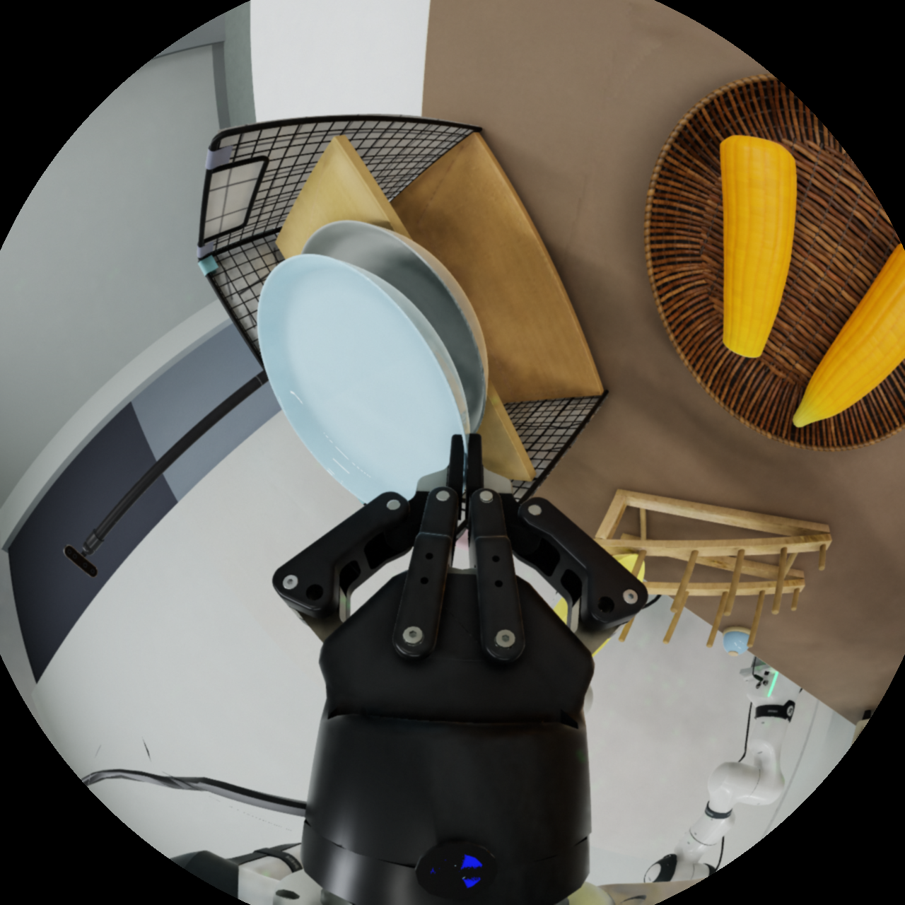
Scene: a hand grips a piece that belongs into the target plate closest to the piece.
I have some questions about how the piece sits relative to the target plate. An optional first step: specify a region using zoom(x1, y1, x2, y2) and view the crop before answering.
zoom(260, 160, 670, 570)
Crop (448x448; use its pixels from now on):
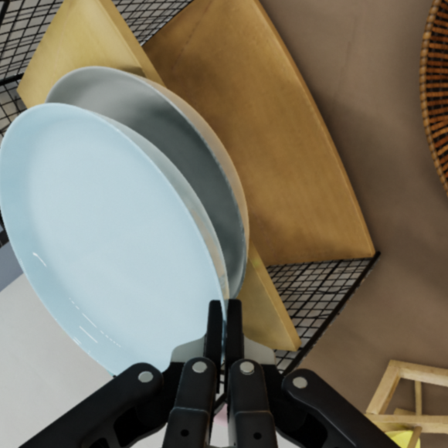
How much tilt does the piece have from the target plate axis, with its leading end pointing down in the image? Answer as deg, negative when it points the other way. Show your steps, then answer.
Leading end at (113, 250)
20 mm back along its center line: (88, 267)
If it were straight, that would be at (87, 270)
The difference has a component of 2.4 px up in the image
At about 1.76 px/mm, that's 2.4 / 1.76 = 1.4 mm
Its tail end leans asin(1.4 / 20) = 4° that way, so its leading end points down in the image
=> 4
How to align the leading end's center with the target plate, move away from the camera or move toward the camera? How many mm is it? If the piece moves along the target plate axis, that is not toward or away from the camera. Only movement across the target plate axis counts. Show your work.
Leading end at (113, 250), target plate at (123, 206)
Gap along the axis ≈ 27.5 mm
Pushed straight in, it lands at (145, 225)
Its miss has a component of 7.2 px toward the camera
Scale that way ≈ 0.81 px/mm
Offset = 7.2 / 0.81 = 8.9 mm
=> 8.9 mm away
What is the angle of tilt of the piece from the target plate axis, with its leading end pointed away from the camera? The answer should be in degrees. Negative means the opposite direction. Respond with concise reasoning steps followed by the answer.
Leading end at (113, 250)
20 mm back along its center line: (88, 267)
If it were straight, that would be at (87, 270)
The difference has a component of 1.6 px toward the camera
At about 0.61 px/mm, that's 1.6 / 0.61 = 2.6 mm
Its tail end leans asin(2.6 / 20) = 7° that way, so its leading end points away from the camera
=> 7
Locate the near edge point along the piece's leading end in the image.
(201, 198)
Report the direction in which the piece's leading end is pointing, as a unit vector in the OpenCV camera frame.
[0.56, -0.57, 0.60]
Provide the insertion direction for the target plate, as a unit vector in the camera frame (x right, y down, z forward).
[0.60, -0.64, 0.48]
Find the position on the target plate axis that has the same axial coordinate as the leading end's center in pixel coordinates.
(90, 229)
